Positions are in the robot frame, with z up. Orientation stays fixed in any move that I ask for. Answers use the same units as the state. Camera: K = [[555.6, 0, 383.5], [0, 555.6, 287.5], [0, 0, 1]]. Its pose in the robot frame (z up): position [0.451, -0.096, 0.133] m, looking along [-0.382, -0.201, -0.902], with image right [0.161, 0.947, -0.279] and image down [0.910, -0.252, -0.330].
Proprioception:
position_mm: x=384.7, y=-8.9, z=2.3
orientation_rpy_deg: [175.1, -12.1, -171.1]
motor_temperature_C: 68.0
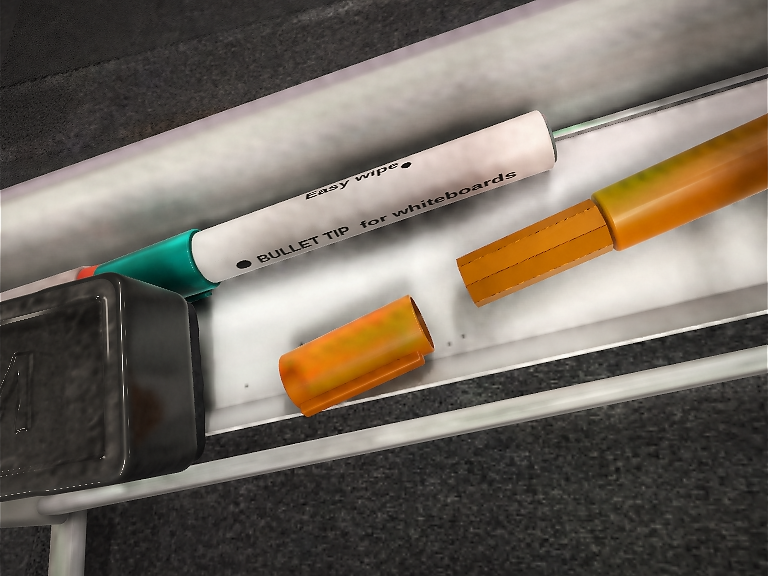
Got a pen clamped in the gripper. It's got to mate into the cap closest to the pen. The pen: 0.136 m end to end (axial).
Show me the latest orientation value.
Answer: [175.1, -12.1, -171.1]
